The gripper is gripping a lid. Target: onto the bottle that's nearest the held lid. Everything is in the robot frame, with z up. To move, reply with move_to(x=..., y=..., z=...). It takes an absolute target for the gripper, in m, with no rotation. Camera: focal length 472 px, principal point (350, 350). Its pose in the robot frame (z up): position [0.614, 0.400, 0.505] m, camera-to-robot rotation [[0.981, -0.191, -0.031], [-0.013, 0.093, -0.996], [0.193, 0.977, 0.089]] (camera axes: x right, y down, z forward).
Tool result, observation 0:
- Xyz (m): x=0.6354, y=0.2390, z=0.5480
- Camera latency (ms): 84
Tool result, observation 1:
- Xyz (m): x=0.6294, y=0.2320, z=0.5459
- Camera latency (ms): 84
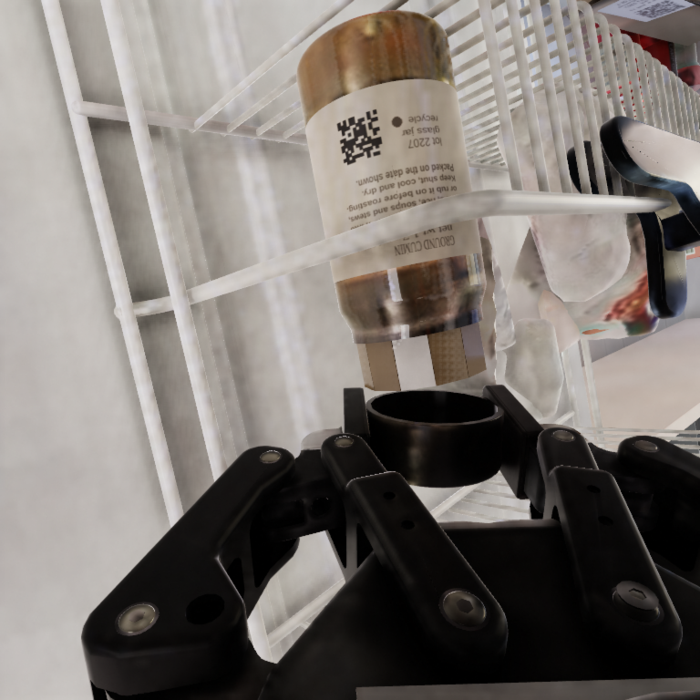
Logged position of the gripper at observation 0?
x=0.6354, y=0.2390, z=0.5480
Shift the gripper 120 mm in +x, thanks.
move_to(x=0.7494, y=0.2320, z=0.5459)
